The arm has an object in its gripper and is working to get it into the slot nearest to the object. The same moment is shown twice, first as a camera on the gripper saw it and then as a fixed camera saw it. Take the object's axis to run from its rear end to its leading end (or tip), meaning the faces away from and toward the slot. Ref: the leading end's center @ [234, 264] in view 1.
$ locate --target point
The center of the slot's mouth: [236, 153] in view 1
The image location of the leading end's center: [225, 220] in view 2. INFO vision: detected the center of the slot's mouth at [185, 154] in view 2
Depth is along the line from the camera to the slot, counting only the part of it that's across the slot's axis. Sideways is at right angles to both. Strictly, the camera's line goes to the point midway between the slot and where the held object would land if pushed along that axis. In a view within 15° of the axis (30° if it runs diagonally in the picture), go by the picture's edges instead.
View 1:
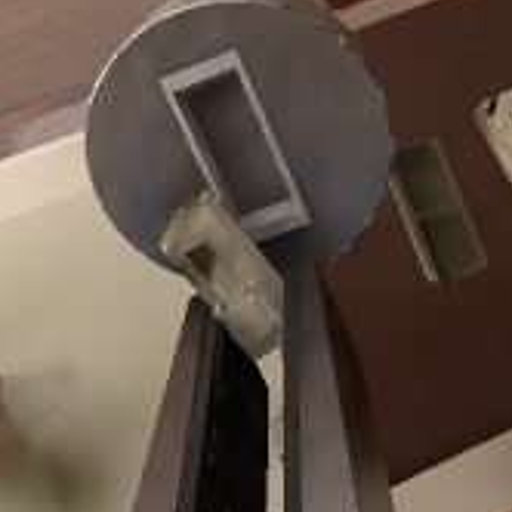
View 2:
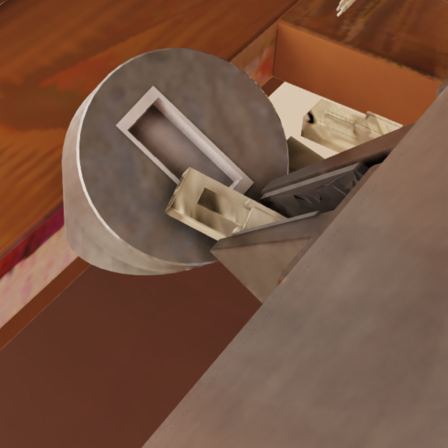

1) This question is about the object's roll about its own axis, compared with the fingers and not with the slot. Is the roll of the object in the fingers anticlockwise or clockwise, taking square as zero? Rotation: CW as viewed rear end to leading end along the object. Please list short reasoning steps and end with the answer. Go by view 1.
Across its leading end, its midline runs from [184, 204] to [282, 323]
Square in the fingers, that would run from [203, 194] to [263, 332]
So it's rolled about 16° anticlockwise
Answer: Anticlockwise

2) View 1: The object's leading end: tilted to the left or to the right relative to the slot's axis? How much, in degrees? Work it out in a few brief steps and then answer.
Leading end at [234, 264]
10 mm back along its center line: [228, 290]
If it were straight, that would be at [230, 295]
The difference has a component of 2.8 px to the left
At about 6.09 px/mm, that's 2.8 / 6.09 = 0.5 mm
Its rear end leans asin(0.5 / 10) = 3° that way, so its leading end points to the right
Answer: 3° right

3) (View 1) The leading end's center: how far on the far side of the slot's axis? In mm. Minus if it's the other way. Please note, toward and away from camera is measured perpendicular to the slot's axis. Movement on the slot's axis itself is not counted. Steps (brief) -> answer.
View 1: leading end at [234, 264], slot at [236, 153]
View 2: leading end at [225, 220], slot at [185, 154]
Let g be the gap along the axis, d the offset away from view 1's camera, and s the offset to the right in view 1
s ≈ 2.3 mm
In view 1 it looks 19.5 mm out along the axis: 0.37 g + 0.93 d - 0.02 s = 19.5
In view 2 it looks -0.1 mm out along the axis: 0.34 g - 0.24 d + 0.91 s = -0.1
Solving: g = 6.5 mm, d = 18.4 mm
Answer: 18.4

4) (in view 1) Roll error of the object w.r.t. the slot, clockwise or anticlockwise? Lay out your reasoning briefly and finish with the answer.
Across its leading end, its midline runs from [184, 204] to [282, 323]
Matched to the slot, that would run from [203, 194] to [264, 332]
So it's rolled about 16° anticlockwise
Answer: Anticlockwise

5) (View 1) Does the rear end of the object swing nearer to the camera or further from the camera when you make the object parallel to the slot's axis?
Further

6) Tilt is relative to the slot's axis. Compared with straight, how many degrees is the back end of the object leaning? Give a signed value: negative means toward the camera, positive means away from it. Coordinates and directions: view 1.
-4°

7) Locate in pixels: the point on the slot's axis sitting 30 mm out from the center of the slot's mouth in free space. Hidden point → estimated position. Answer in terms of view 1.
[224, 231]

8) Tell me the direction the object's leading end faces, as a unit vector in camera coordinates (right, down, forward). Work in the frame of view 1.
[0.09, -0.23, 0.97]

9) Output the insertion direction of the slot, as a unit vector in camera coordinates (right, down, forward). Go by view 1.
[0.06, -0.31, 0.95]

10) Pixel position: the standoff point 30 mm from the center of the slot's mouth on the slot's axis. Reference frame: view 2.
[224, 130]

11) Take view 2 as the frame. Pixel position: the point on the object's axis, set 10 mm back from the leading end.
[236, 212]

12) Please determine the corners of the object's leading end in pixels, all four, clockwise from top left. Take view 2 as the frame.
[182, 173], [285, 227], [267, 266], [164, 212]

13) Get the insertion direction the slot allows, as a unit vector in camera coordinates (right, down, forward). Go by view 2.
[-0.20, 0.21, 0.96]

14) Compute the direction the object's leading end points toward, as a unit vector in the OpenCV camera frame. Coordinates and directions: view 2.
[-0.14, 0.27, 0.95]

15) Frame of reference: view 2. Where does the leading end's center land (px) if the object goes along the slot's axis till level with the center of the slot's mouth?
[216, 223]

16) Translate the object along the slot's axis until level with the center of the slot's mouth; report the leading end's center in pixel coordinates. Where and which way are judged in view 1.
[236, 247]
